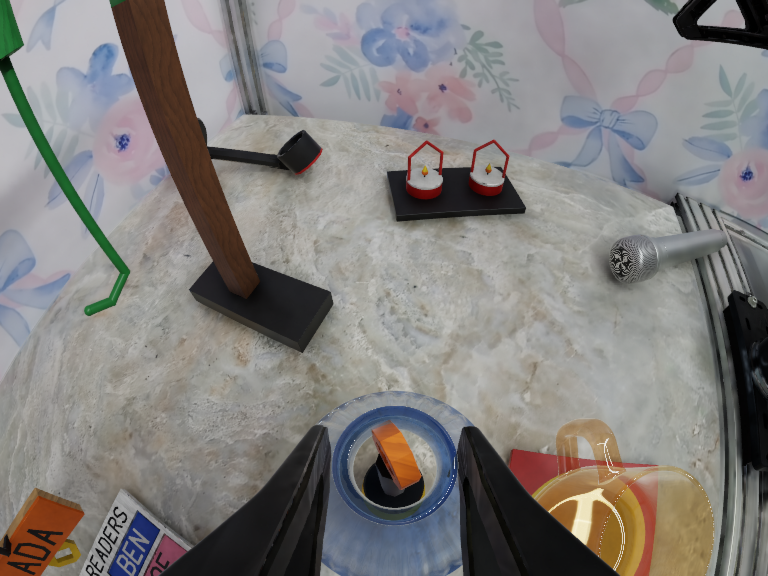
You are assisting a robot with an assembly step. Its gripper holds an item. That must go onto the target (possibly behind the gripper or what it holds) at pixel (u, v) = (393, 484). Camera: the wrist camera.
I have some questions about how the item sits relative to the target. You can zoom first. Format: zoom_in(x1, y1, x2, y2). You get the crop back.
zoom_in(150, 226, 500, 576)
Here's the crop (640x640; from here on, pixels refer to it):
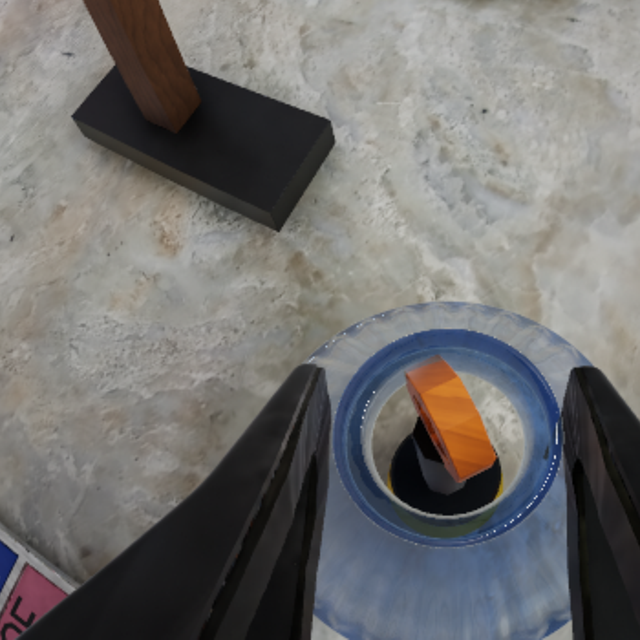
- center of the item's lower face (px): (446, 479)
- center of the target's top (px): (445, 473)
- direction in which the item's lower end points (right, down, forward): [0.02, 0.60, 0.80]
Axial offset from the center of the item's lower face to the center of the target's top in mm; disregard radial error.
Hard to tell when looking along the axis: probably 0 to 18 mm. A side view would help.
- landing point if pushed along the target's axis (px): (446, 482)
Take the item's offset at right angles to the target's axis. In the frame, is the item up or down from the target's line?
It's down from the line in the frame.
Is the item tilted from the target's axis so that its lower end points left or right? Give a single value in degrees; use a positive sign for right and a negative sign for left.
0
